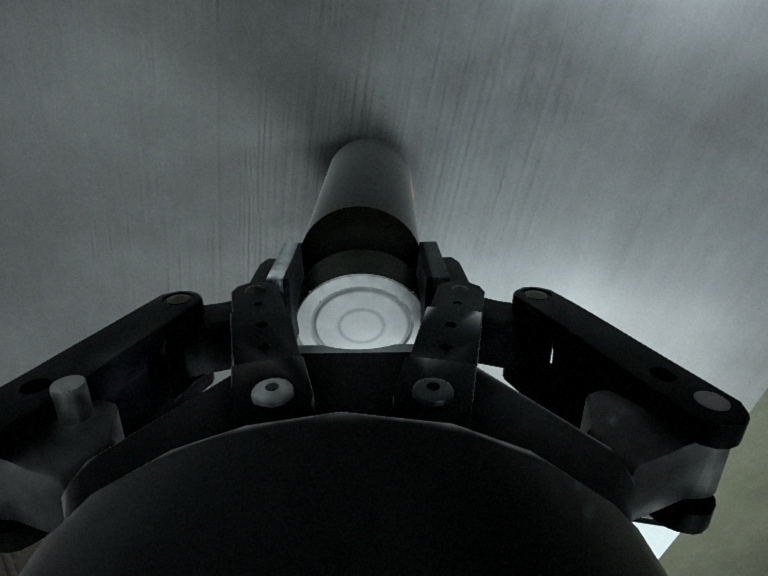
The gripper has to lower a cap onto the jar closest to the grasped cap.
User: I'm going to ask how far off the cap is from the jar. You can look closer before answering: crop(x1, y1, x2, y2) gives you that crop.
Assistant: crop(220, 150, 470, 400)
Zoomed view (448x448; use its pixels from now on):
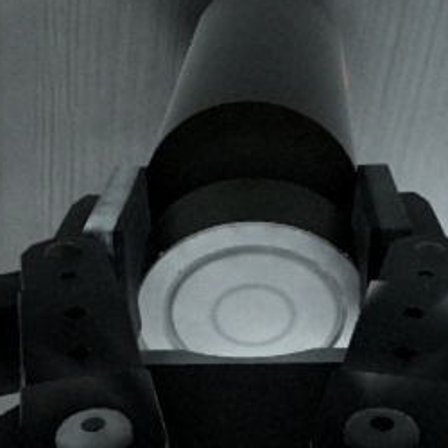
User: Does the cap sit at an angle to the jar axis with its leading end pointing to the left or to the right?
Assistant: Left
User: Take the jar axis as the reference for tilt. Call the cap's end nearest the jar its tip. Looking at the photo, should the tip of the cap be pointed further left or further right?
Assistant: It should be pointed further right.
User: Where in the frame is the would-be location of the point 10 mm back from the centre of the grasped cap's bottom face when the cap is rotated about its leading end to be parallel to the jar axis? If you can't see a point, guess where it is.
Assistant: (250, 298)
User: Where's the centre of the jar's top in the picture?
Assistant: (251, 205)
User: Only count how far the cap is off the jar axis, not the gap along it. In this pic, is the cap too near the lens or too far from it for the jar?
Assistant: Too far
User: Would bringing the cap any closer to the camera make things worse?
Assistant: No
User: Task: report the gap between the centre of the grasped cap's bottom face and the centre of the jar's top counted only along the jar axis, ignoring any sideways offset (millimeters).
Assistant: 5.4 mm
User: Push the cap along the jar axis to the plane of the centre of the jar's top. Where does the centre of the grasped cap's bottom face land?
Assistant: (254, 253)
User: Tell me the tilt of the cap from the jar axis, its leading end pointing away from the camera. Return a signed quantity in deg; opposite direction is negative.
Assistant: -8.8
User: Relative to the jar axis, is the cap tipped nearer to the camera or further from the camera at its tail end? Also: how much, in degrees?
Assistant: Further, 8.8 degrees
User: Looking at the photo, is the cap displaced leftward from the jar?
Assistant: No
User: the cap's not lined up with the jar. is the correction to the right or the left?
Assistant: to the left
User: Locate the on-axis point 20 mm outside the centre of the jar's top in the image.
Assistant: (244, 261)
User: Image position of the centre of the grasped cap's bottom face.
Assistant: (253, 268)
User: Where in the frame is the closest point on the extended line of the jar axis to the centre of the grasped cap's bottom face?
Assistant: (250, 219)
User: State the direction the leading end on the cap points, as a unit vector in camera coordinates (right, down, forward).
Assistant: [-0.04, -0.64, 0.77]
